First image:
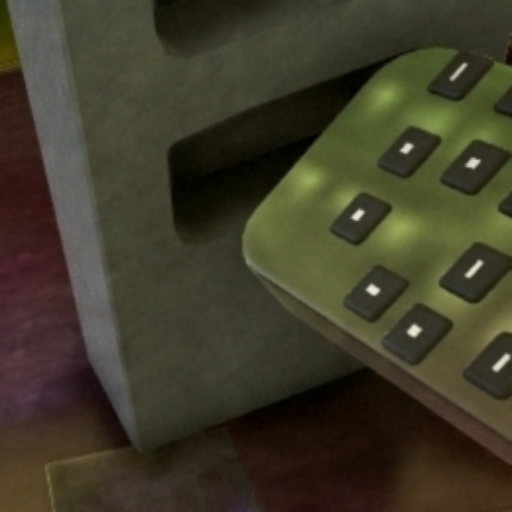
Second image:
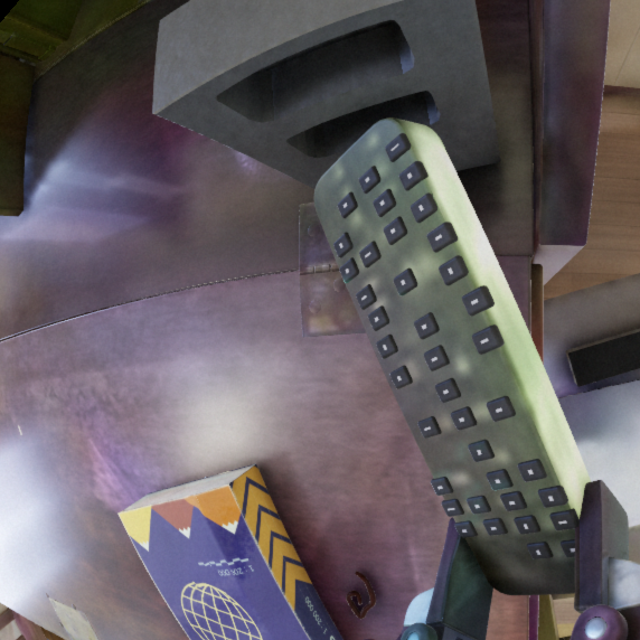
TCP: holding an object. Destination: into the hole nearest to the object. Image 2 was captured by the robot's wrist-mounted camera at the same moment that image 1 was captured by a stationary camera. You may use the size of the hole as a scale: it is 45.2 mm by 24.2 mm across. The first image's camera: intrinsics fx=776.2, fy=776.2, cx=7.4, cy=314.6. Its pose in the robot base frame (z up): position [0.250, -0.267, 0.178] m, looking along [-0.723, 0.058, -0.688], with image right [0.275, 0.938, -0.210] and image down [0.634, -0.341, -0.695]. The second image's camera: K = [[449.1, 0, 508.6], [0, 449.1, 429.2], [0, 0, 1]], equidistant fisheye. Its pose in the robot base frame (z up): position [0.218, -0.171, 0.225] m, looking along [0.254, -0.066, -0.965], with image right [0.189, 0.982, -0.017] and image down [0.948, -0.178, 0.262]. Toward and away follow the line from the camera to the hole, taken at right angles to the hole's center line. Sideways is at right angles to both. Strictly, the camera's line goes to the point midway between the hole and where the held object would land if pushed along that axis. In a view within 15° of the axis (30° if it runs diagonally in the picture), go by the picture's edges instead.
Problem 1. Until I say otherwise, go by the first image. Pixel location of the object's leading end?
(329, 173)
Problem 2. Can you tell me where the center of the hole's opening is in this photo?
(295, 154)
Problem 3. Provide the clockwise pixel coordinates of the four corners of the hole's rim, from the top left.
(165, 139), (428, 43), (407, 167), (176, 254)
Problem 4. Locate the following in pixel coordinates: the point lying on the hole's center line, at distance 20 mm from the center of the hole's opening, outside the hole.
(367, 219)
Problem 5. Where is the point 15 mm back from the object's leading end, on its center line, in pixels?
(409, 212)
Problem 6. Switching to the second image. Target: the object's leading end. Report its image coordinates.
(366, 152)
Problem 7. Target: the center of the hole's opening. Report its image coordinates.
(365, 127)
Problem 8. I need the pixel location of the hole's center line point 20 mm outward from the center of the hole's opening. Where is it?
(374, 183)
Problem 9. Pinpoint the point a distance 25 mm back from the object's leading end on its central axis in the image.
(396, 220)
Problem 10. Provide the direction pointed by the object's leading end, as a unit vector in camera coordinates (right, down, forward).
[-0.40, -0.90, -0.18]
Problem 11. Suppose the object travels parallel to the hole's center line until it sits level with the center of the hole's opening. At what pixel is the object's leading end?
(362, 124)
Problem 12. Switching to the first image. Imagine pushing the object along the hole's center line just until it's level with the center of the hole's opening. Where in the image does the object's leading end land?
(295, 143)
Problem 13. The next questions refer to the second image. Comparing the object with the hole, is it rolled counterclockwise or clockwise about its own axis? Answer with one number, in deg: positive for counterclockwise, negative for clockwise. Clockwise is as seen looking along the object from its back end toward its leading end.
28
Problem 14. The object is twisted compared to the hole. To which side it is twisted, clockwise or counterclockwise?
Counterclockwise
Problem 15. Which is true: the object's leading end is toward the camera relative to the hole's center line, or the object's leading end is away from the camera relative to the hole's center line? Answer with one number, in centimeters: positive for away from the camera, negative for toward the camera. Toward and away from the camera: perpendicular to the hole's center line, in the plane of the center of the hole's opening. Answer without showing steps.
-0.22
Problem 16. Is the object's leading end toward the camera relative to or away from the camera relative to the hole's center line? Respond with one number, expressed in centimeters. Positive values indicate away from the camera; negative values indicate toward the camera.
-0.22
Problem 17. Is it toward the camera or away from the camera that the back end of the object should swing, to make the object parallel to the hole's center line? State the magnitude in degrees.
Away, 6°
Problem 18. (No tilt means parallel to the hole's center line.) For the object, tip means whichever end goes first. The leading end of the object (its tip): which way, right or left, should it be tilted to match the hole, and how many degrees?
Right, 11°
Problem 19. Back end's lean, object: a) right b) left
a
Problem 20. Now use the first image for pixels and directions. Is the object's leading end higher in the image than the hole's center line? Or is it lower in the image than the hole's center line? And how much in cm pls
Higher, 0.13 cm
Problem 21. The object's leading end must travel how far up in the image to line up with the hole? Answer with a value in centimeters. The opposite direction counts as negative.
-0.13
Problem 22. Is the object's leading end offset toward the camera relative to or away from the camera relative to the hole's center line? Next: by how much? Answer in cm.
Toward, 0.19 cm
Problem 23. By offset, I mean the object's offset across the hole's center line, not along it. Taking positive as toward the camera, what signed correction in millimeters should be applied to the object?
-1.9 mm
